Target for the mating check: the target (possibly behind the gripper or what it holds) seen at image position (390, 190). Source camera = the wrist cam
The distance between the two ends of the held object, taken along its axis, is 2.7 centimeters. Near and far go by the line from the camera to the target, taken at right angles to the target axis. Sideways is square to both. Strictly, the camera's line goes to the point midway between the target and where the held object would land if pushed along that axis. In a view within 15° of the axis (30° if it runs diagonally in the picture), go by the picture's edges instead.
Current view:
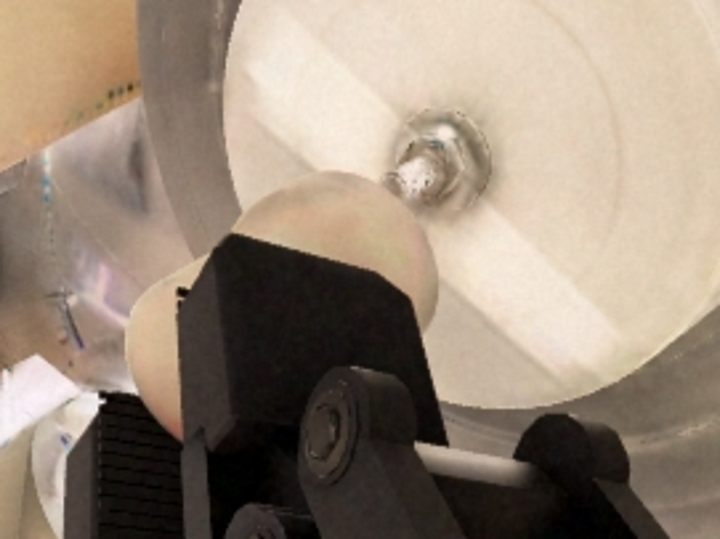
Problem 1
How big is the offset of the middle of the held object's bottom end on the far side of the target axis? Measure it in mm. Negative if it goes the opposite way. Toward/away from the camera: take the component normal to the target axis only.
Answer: -10
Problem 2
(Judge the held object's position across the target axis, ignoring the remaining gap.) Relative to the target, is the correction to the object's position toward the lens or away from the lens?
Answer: Away from the lens
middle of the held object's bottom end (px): [348, 268]
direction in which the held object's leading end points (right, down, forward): [0.50, -0.41, 0.76]
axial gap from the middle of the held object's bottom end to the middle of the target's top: 29 mm
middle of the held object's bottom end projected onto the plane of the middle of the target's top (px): [463, 192]
